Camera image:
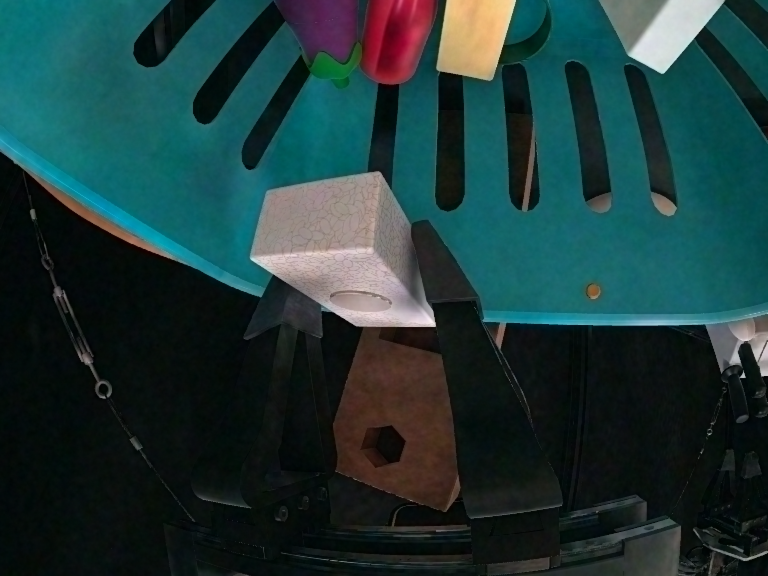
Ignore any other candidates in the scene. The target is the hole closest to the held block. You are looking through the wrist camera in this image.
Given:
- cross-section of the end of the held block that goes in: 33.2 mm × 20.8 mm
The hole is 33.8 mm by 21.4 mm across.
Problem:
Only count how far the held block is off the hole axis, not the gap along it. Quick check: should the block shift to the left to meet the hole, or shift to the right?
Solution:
It should shift to the right.

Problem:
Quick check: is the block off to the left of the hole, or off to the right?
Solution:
It's off to the left.

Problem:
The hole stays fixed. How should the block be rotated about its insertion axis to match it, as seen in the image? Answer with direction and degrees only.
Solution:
clockwise 12 degrees

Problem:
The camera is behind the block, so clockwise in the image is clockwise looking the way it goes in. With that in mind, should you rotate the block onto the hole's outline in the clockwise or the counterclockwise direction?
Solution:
Rotate it in the clockwise direction.

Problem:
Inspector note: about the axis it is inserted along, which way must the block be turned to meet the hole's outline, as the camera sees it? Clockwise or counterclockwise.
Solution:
clockwise

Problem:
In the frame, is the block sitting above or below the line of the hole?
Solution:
Above

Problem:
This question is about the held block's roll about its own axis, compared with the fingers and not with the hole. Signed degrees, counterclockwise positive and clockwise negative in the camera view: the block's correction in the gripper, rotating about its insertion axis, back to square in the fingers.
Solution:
9°

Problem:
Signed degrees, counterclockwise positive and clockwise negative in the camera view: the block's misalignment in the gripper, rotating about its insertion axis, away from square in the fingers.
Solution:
-9°
